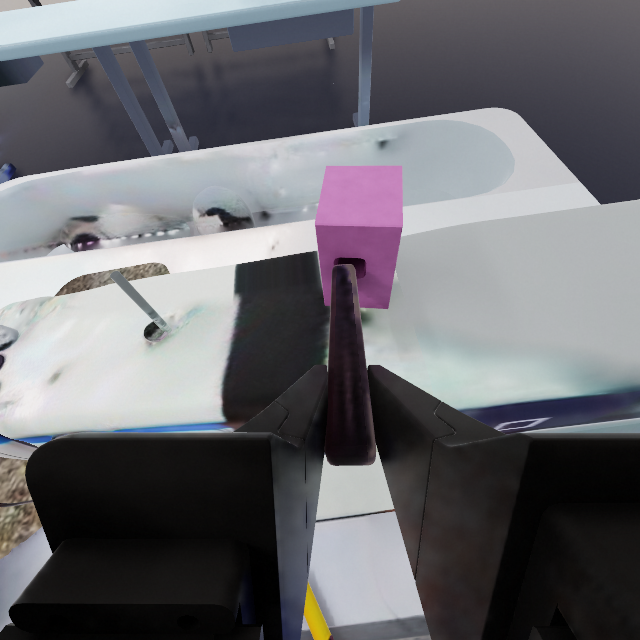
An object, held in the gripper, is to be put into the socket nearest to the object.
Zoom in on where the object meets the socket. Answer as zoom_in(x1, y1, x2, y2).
zoom_in(280, 230, 400, 350)
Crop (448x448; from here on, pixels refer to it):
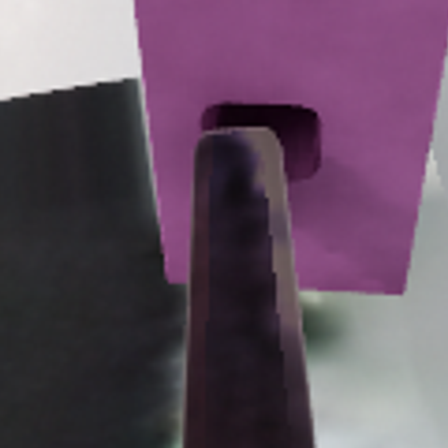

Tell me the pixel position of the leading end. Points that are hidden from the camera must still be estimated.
x=238, y=155

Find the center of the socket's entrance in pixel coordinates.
x=261, y=143

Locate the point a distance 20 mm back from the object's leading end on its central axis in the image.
x=242, y=264

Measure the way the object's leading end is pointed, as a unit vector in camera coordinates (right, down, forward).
[0.03, -0.73, 0.68]

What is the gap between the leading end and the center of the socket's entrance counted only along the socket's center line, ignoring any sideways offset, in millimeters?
2.1 mm

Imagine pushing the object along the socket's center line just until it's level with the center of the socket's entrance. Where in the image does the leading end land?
x=239, y=143

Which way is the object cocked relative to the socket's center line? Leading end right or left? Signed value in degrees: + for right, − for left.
-6

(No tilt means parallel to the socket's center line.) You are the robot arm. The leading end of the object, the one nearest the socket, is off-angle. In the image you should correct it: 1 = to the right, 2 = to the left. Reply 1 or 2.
1

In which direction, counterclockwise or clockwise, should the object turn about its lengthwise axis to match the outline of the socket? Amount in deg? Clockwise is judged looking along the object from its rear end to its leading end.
Clockwise, 3°

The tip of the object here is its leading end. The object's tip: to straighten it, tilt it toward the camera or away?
Toward, by 11°.

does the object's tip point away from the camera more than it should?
yes
